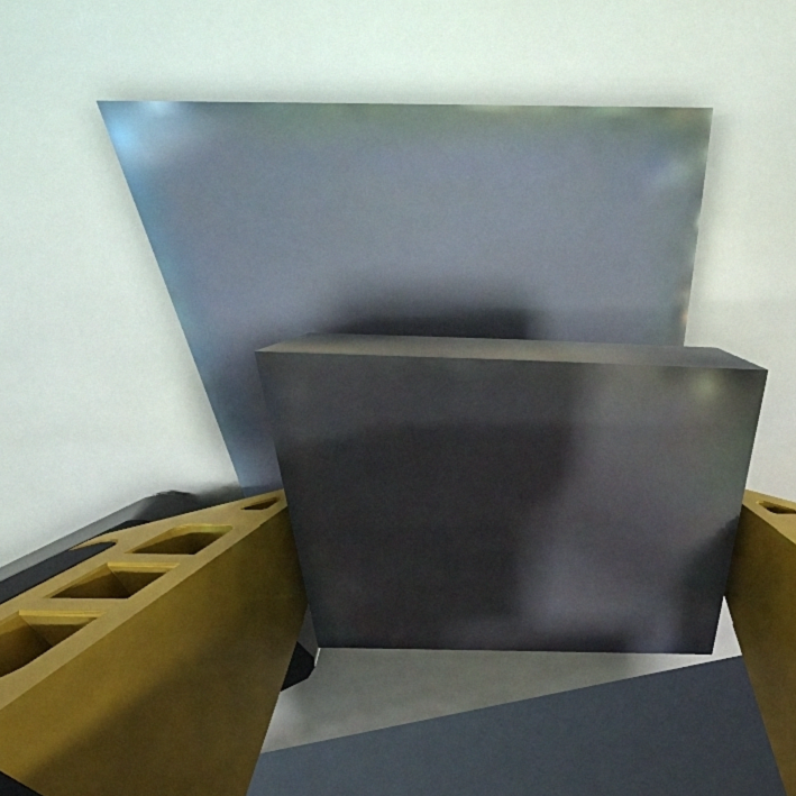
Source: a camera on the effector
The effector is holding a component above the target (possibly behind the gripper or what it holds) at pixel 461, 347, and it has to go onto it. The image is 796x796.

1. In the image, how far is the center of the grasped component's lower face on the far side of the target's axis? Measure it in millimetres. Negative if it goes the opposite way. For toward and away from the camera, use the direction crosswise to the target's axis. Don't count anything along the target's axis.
31.3
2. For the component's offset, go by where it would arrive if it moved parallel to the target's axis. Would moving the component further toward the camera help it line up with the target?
Yes
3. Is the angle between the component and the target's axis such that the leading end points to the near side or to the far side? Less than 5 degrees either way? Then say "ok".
Far side
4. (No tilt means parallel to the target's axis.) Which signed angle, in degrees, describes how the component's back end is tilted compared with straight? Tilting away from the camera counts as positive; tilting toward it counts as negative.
-6°
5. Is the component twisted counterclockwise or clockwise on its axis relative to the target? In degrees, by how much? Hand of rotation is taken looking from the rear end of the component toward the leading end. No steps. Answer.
3 degrees clockwise
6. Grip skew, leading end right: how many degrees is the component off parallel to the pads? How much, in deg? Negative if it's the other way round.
0
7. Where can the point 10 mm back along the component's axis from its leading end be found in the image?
(513, 496)
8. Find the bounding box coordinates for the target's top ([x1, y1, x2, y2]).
[95, 99, 715, 546]
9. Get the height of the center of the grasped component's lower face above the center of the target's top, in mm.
11.8
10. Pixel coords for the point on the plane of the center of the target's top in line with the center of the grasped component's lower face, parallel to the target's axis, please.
(506, 450)
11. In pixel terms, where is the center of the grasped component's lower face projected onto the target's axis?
(465, 361)
